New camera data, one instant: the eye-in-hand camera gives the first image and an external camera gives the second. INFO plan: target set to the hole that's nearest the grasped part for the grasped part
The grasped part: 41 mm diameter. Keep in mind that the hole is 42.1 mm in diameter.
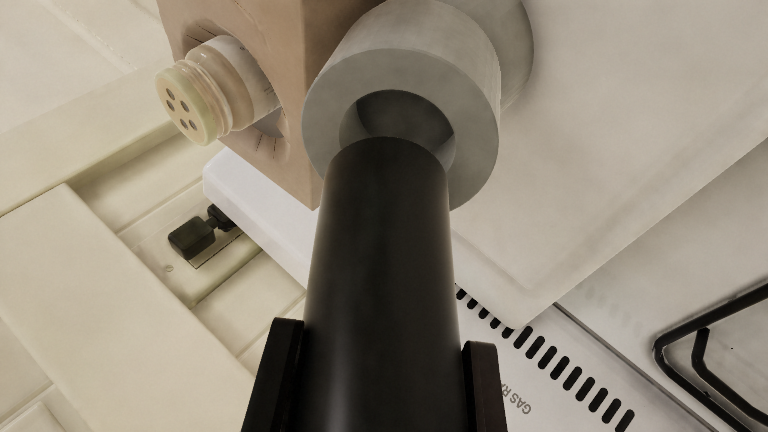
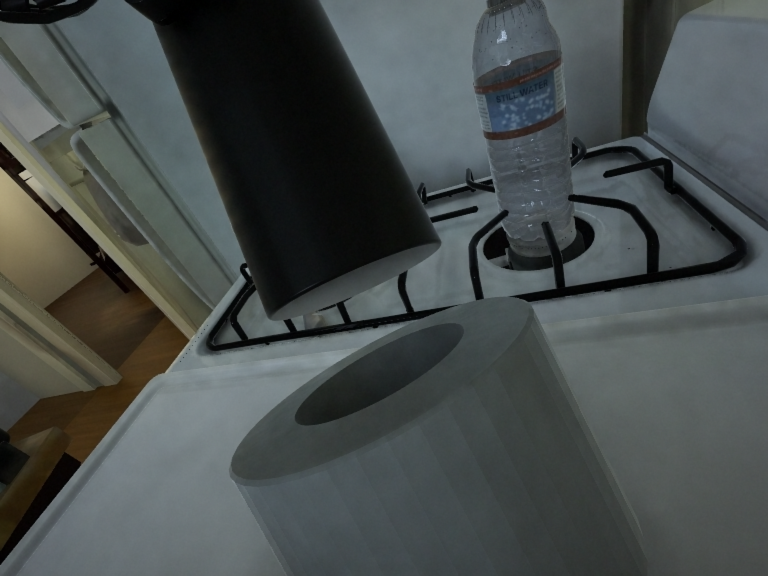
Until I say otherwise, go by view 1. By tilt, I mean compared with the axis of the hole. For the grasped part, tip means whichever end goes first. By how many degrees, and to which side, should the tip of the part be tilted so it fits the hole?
9° to the right
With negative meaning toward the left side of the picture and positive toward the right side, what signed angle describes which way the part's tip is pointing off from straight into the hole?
-9°
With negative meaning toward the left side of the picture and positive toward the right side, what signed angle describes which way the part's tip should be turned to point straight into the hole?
+9°
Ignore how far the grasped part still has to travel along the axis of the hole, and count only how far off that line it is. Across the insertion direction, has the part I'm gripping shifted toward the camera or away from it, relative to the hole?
It has shifted away from the camera.
